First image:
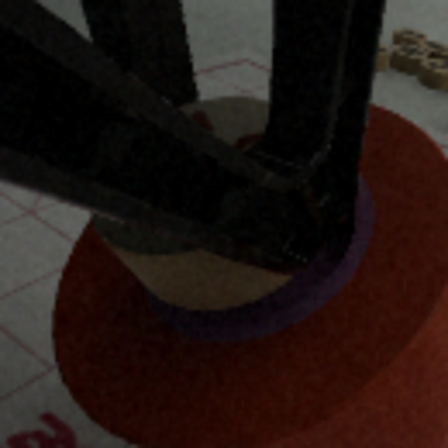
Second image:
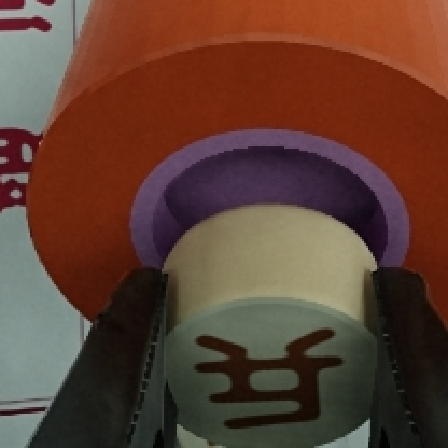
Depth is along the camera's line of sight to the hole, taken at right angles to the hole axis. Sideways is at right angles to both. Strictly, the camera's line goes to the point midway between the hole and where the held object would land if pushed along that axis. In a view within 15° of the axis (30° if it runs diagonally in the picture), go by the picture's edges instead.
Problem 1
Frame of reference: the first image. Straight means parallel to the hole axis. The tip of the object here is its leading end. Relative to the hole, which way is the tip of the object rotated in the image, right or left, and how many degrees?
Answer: Left, 2 degrees
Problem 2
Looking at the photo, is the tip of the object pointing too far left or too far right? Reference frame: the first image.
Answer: It's pointing too far left.
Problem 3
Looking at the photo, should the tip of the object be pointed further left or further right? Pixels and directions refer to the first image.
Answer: It should be pointed further right.
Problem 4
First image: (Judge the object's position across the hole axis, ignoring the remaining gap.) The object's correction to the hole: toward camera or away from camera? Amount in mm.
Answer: Away from camera, 1.3 mm.
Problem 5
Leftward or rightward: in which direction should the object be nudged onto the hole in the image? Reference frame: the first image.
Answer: Rightward
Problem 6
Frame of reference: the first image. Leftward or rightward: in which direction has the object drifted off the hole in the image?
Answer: Leftward
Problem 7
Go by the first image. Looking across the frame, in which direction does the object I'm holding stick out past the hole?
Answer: To the left.
